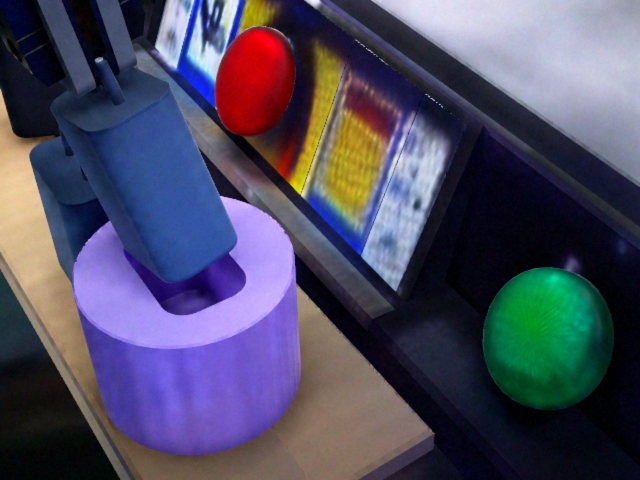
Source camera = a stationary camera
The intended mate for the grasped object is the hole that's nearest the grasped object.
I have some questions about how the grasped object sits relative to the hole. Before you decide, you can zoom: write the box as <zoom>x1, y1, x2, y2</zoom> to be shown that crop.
<zoom>20, 20, 400, 400</zoom>
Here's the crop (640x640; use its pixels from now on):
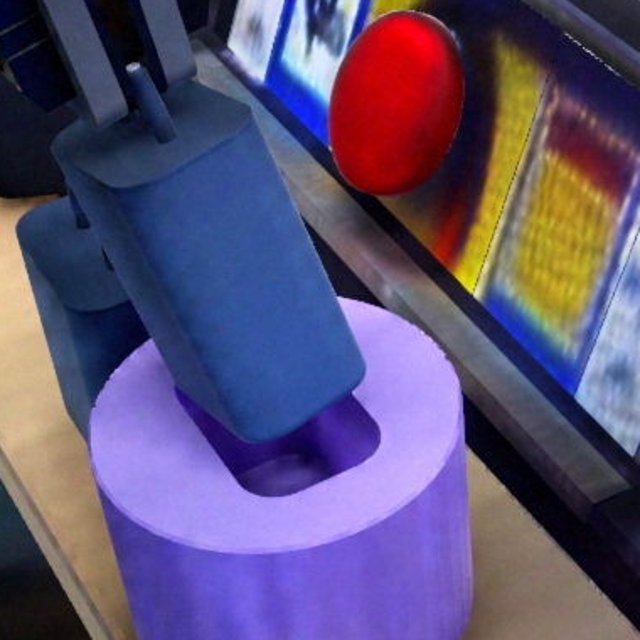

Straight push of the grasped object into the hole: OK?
No. Swing the grasped object's rear end 15° to the right and 11° toward the viewer, pivoting on its lower end. Turn it 4° clockwise, as seen from its rear end. Then push it straight in.

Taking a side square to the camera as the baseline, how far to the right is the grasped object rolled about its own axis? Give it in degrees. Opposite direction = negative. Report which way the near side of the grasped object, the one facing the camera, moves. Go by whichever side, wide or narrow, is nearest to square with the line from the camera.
14
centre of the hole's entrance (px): (275, 410)
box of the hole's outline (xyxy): [174, 332, 381, 497]
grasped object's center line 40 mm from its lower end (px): (169, 171)
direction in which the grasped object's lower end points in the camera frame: [0.31, 0.79, 0.53]
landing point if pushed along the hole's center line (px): (277, 411)
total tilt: 19°
